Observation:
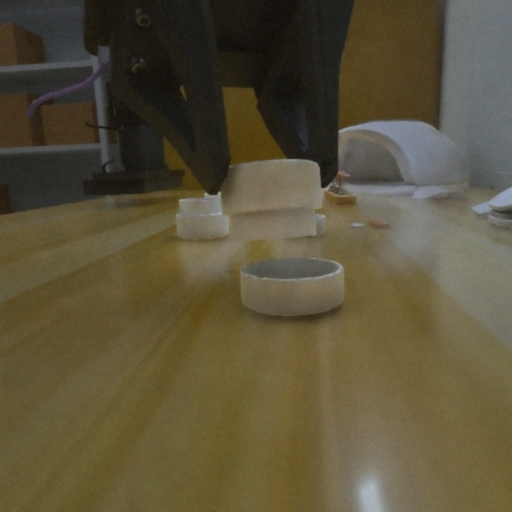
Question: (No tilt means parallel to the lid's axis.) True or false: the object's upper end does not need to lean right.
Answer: false
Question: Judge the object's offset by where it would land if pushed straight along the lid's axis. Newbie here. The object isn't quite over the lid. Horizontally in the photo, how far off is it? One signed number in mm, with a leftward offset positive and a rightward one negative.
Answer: +5.5 mm
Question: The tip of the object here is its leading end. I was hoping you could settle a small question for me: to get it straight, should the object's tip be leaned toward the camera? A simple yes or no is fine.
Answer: No
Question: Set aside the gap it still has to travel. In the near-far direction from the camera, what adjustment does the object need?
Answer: Move it nearer the camera.
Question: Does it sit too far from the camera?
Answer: Yes.
